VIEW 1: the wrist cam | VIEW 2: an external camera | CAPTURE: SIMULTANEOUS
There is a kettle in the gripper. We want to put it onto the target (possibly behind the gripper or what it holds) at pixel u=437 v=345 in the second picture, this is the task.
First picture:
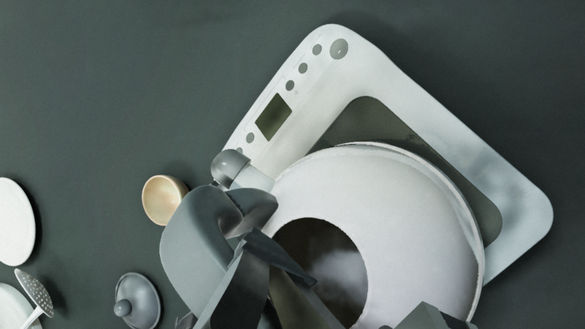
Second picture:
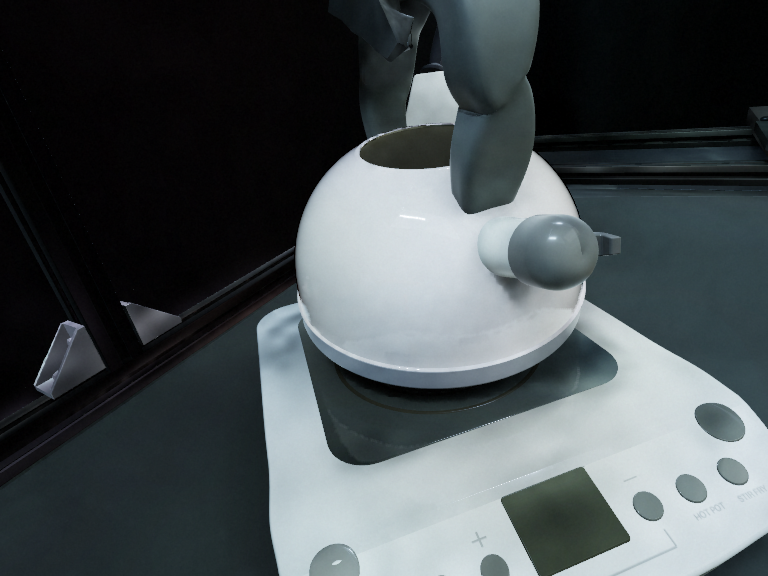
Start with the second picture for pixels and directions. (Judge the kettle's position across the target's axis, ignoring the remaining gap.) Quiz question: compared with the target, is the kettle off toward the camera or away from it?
Away from it

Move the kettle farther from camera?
No

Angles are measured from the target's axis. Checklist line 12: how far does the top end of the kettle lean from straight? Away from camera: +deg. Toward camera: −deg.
-7°

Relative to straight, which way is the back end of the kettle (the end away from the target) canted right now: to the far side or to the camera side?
Camera side

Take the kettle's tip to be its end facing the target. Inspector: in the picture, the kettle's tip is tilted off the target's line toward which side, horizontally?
Left

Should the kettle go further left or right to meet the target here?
left

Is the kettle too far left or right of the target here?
right
